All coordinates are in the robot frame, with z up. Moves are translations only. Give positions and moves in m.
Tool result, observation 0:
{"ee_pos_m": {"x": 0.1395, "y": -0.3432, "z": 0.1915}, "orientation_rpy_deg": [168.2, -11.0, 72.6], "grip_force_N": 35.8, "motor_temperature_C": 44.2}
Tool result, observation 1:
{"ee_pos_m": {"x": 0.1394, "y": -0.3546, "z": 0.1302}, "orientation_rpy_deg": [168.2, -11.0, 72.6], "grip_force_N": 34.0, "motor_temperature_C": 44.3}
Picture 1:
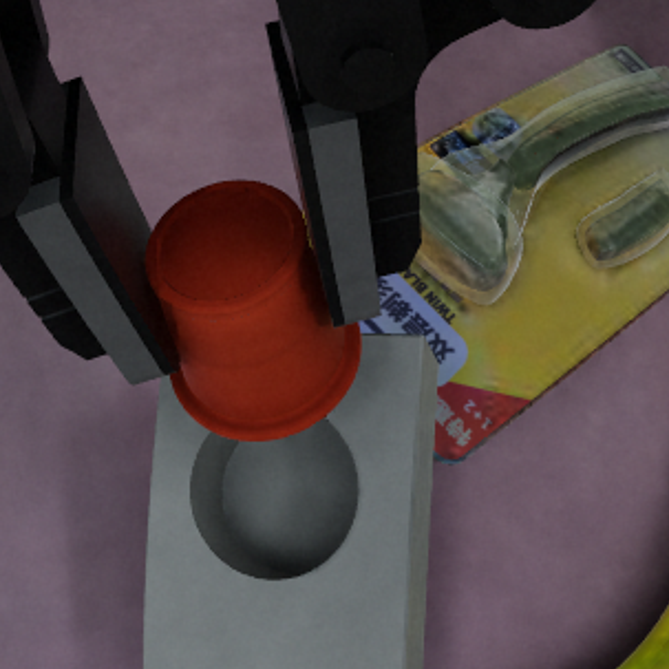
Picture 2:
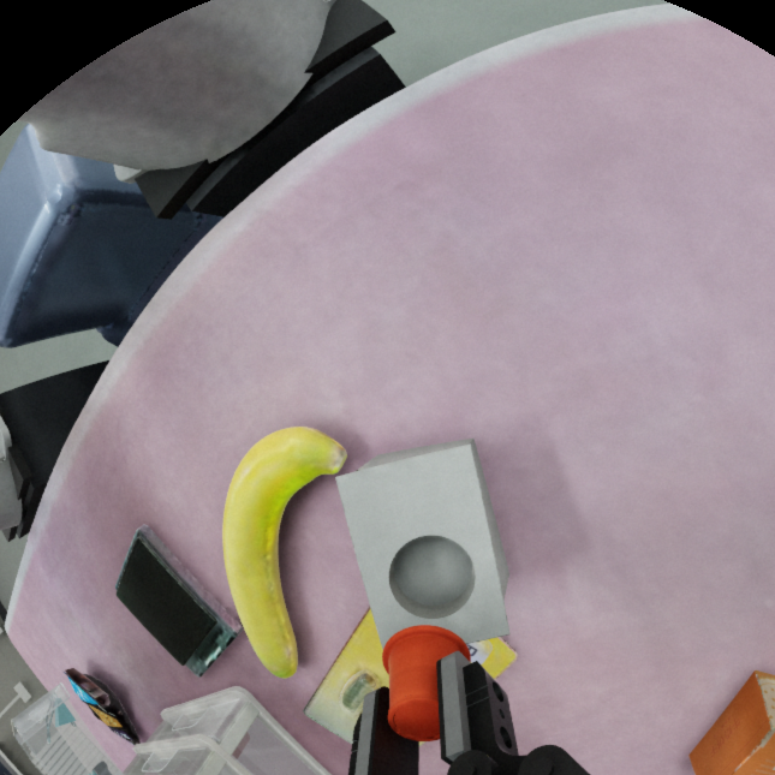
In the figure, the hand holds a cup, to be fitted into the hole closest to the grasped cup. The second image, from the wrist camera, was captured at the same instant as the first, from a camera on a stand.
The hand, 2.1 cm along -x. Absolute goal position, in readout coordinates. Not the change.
{"x": 0.1184, "y": -0.3546, "z": 0.1302}
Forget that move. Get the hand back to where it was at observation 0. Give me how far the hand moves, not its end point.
{"x": 0.0001, "y": 0.0114, "z": 0.0613}
